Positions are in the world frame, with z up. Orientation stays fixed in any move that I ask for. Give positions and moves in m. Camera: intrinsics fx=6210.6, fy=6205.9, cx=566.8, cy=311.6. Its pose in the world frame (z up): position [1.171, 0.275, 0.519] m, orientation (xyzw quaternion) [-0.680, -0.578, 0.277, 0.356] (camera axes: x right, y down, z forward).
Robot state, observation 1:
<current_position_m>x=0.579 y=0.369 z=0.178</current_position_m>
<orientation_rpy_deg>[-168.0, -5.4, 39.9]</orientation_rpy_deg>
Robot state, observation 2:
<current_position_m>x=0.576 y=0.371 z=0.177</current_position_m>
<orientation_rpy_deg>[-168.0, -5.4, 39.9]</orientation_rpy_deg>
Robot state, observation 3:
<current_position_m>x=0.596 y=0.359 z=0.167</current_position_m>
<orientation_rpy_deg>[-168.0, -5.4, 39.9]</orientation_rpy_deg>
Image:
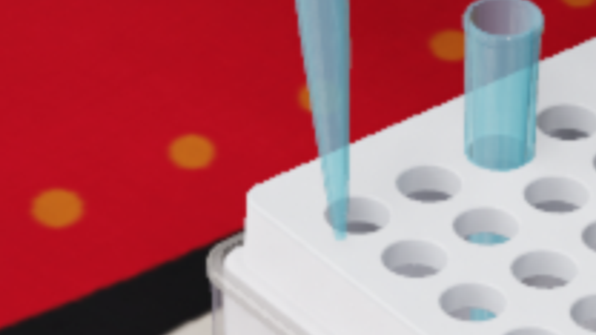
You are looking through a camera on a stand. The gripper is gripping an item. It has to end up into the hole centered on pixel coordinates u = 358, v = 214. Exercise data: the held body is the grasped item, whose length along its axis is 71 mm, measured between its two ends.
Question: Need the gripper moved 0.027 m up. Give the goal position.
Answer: x=0.596 y=0.359 z=0.194
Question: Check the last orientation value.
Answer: [-168.0, -5.4, 39.9]
